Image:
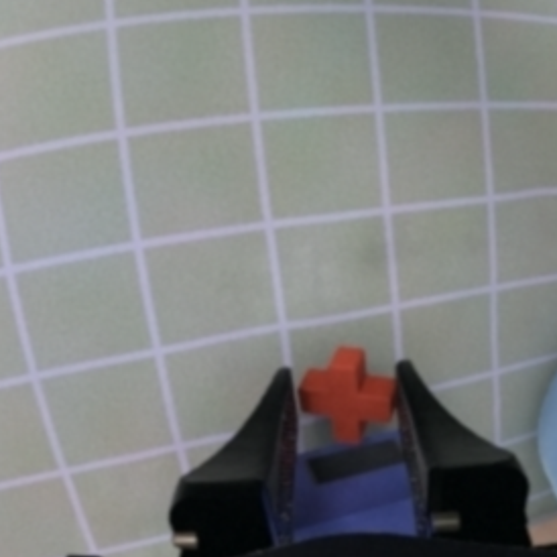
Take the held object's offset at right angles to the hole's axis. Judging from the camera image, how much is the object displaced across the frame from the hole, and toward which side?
2.0 mm toward the left
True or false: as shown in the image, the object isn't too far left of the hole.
False
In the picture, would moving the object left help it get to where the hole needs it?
No
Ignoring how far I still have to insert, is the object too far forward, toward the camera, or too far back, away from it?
It's too far back.
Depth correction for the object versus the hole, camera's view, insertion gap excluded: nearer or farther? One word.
nearer
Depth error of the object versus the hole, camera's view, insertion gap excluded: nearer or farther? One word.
farther
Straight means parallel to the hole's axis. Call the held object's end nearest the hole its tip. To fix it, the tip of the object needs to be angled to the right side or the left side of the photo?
It needs to be angled to the left side.
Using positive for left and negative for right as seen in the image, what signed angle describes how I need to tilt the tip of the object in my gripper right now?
4°
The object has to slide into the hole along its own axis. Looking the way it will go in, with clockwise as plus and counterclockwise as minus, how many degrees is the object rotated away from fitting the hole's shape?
+35°
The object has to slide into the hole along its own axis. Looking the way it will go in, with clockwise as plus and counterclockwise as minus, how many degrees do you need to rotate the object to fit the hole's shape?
-35°
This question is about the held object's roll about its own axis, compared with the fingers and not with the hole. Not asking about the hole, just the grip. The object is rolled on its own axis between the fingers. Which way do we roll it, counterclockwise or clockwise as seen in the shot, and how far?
Counterclockwise, 17°
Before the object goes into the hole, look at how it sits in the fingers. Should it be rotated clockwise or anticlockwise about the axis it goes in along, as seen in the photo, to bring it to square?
It should be rotated anticlockwise.
